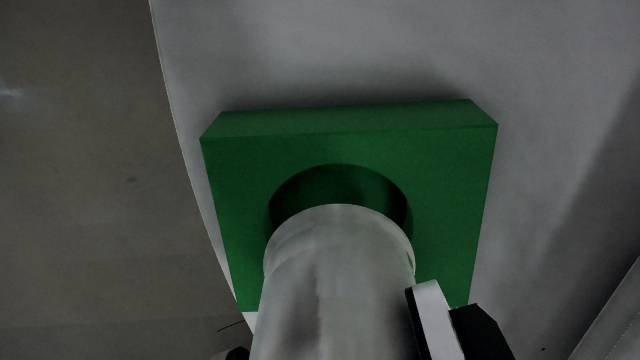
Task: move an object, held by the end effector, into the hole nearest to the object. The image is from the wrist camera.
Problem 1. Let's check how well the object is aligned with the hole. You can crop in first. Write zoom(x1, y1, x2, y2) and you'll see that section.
zoom(210, 80, 490, 360)
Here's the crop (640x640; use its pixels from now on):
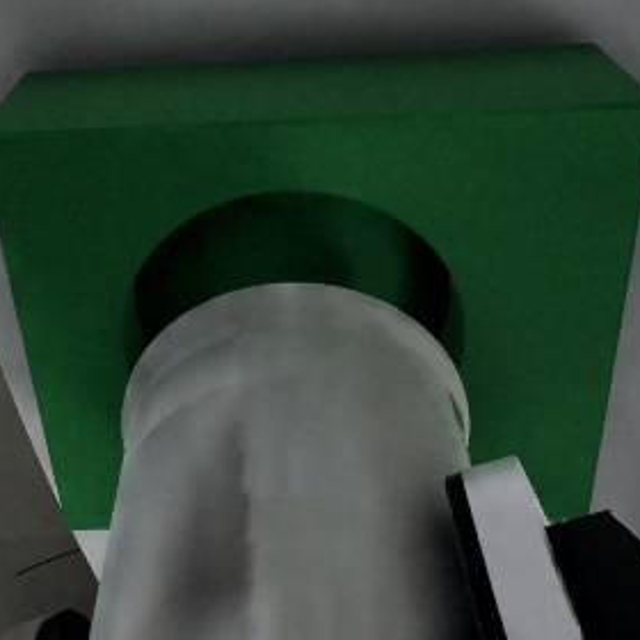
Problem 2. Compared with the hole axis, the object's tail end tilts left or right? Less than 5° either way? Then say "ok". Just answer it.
ok
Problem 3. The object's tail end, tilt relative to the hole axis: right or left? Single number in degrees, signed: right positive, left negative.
0
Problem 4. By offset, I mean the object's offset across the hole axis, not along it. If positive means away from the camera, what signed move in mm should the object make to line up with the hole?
-6.2 mm
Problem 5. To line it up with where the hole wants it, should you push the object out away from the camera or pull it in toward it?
Pull in
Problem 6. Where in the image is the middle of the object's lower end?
(293, 421)
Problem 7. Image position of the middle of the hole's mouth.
(292, 344)
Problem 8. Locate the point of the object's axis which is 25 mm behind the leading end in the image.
(297, 584)
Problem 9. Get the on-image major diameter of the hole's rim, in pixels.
343 px
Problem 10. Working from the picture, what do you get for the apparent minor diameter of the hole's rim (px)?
280 px
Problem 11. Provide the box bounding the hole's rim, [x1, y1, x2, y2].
[122, 190, 464, 471]
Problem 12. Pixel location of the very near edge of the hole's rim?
(289, 190)
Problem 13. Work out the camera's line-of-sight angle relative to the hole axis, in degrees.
36°
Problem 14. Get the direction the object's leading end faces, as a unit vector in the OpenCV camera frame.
[0.03, -0.48, 0.87]
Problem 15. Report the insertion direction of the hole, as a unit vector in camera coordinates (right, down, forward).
[0.03, -0.47, 0.88]
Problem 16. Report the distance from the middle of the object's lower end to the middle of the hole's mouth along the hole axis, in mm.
8.3 mm
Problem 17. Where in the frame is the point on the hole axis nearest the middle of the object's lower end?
(293, 383)
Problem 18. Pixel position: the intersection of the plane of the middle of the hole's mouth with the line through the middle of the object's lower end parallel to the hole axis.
(293, 380)
